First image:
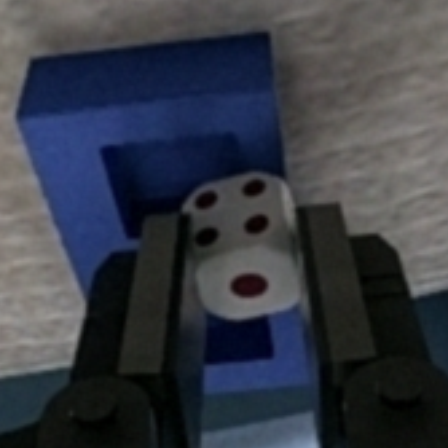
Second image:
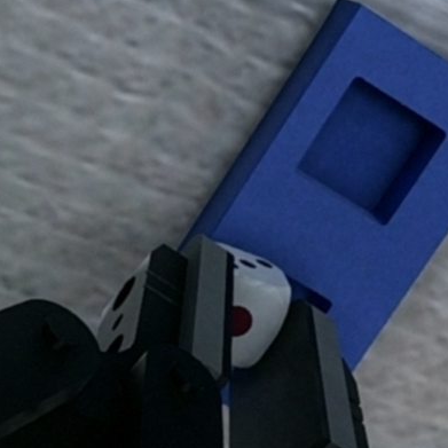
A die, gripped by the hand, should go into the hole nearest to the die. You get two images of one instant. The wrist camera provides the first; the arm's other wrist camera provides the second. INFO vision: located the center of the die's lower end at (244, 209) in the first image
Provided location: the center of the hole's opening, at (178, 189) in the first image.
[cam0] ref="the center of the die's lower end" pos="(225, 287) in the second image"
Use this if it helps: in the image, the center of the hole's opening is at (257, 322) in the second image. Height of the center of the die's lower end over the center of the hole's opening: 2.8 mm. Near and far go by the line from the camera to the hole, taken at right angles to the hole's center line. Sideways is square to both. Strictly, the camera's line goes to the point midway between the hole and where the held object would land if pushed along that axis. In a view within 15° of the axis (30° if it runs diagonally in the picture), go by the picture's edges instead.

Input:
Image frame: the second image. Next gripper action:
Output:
Twist the die 10.2 degrees clockwise, as seen from its back end. Move the die 3 mm to the right and 10 mm further from the camera. Then guide it straight in.
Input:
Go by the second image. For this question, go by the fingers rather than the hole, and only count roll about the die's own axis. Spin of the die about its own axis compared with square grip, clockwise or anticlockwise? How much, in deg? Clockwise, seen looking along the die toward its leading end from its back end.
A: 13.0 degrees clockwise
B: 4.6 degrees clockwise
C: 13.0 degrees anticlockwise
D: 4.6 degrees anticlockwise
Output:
C
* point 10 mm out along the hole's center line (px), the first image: (176, 234)
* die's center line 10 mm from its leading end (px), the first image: (247, 255)
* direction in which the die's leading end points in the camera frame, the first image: [-0.09, -0.62, 0.78]
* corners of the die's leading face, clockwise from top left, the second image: (202, 234), (280, 263), (247, 338), (170, 311)
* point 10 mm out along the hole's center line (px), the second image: (266, 343)
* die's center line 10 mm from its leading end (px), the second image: (231, 307)
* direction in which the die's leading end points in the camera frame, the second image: [-0.09, -0.20, 0.98]
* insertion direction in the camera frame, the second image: [-0.10, -0.20, 0.97]
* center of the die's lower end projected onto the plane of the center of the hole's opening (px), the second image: (223, 282)
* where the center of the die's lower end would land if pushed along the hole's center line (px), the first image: (243, 197)
